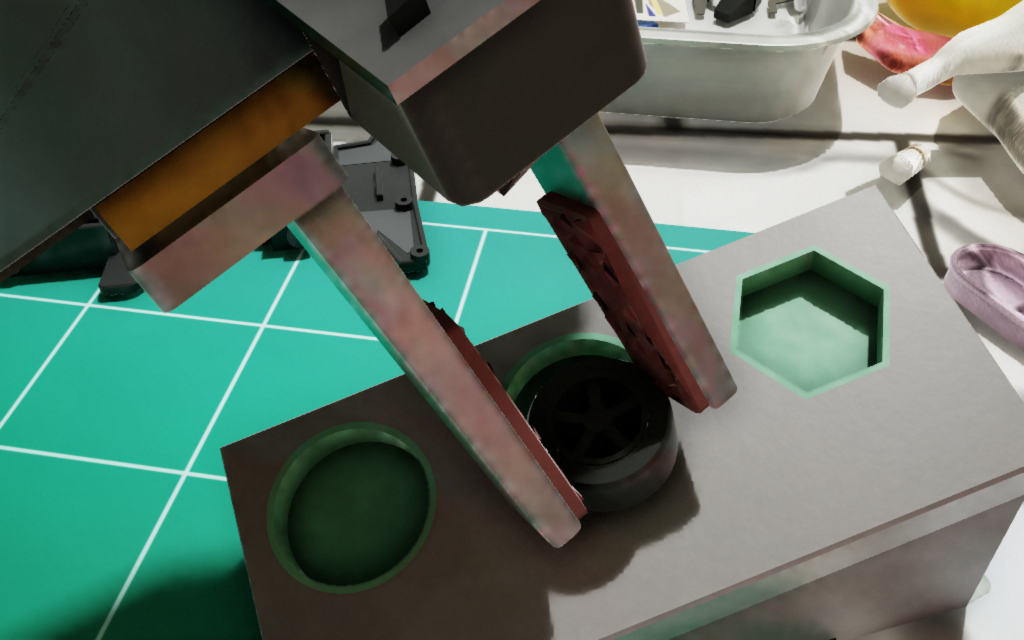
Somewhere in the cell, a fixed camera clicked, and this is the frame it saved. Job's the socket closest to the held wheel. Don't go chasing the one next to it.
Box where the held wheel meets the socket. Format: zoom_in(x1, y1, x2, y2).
zoom_in(420, 210, 840, 630)
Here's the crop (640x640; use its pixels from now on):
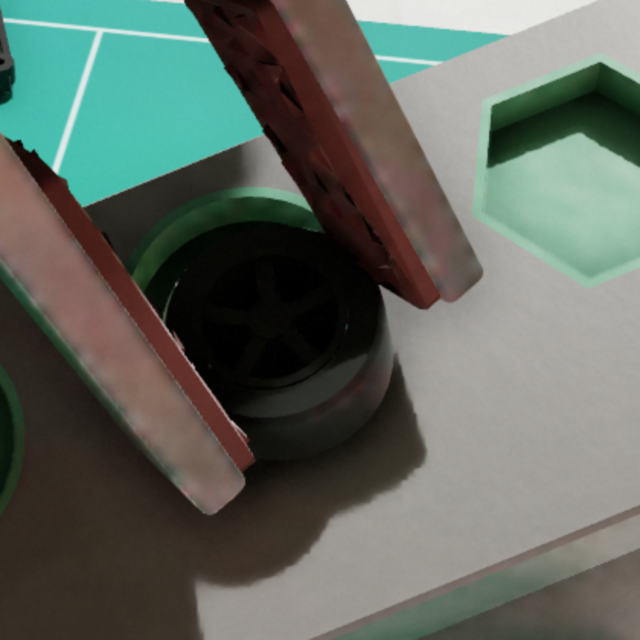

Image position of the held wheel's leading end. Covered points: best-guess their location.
(285, 362)

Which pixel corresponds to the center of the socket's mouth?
(245, 306)

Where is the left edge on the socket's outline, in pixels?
(127, 337)

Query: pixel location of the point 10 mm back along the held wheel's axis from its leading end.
(271, 322)

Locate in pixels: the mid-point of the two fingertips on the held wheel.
(304, 358)

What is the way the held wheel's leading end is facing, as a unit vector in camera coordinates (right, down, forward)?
[0.23, 0.53, 0.81]

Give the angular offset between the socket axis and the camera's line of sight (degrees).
22.7 deg

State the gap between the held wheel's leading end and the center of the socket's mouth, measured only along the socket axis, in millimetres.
3.0 mm

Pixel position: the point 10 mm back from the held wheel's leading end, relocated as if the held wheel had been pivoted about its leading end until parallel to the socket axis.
(277, 330)

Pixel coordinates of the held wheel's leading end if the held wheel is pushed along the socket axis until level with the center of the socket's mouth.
(287, 371)

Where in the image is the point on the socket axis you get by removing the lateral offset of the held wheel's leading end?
(243, 297)

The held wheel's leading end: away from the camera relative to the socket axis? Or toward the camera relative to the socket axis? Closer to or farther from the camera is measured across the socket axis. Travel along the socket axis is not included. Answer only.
Toward

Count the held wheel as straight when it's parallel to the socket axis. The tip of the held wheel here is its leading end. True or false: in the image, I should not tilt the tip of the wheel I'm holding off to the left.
False

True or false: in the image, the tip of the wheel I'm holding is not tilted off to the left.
True

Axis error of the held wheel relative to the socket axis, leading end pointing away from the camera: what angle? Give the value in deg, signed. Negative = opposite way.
-6.4
